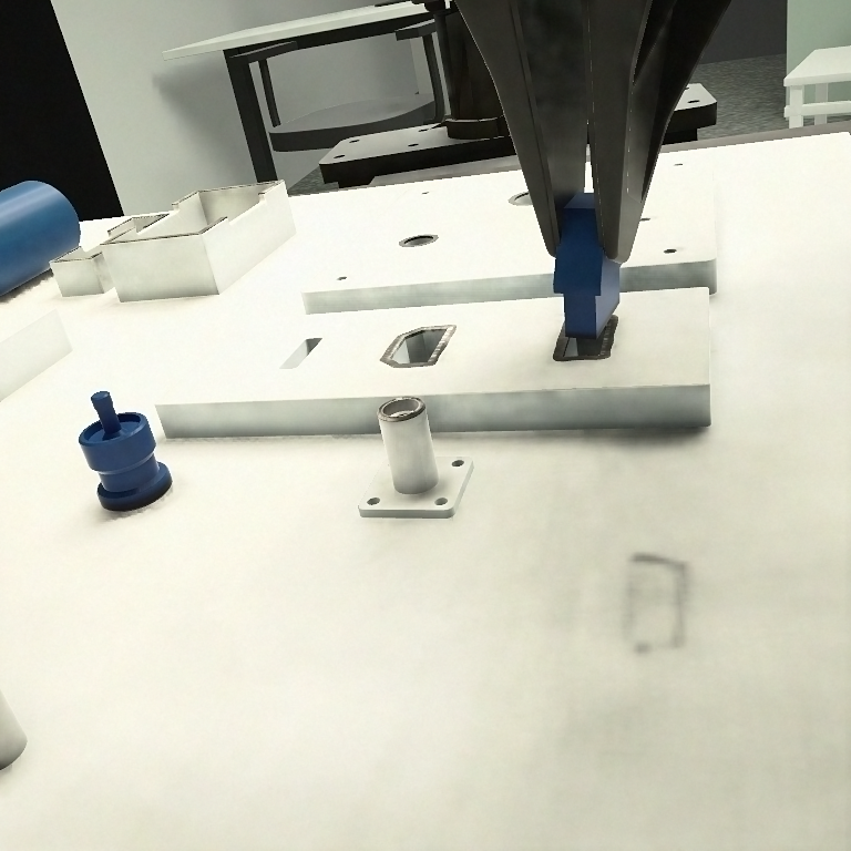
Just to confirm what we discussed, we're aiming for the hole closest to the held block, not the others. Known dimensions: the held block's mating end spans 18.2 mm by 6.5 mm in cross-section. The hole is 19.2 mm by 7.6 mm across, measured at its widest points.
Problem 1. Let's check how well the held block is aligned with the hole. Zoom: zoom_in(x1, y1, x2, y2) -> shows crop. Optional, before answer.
zoom_in(400, 140, 680, 420)
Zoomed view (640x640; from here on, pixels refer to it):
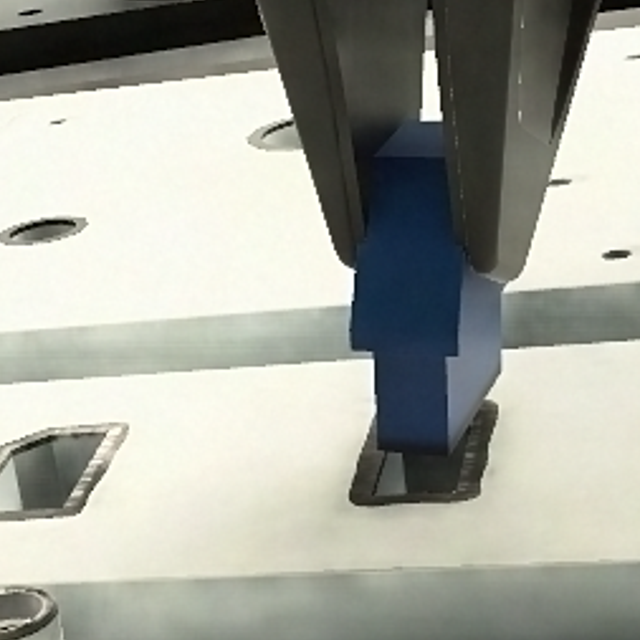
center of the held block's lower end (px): [441, 409]
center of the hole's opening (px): [425, 449]
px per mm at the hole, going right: 11.1
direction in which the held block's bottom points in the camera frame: [0.13, 0.85, 0.52]
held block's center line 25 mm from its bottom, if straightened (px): [416, 139]
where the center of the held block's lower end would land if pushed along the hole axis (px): [444, 439]
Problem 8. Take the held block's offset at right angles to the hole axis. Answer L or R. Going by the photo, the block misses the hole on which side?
R
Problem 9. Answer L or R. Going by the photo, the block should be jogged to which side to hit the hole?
L
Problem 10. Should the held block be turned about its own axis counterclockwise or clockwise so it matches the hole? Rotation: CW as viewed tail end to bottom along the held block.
counterclockwise
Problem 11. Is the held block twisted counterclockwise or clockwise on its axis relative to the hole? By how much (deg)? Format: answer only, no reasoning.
clockwise, 10.4°
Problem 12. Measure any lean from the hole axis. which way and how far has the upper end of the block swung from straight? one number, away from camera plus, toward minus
-3.3°
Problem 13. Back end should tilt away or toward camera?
away
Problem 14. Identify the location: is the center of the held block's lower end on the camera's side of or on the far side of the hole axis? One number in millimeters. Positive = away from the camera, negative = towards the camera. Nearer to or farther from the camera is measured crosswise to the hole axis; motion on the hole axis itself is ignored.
1.9
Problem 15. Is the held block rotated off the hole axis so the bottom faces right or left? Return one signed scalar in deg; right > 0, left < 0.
-3.0
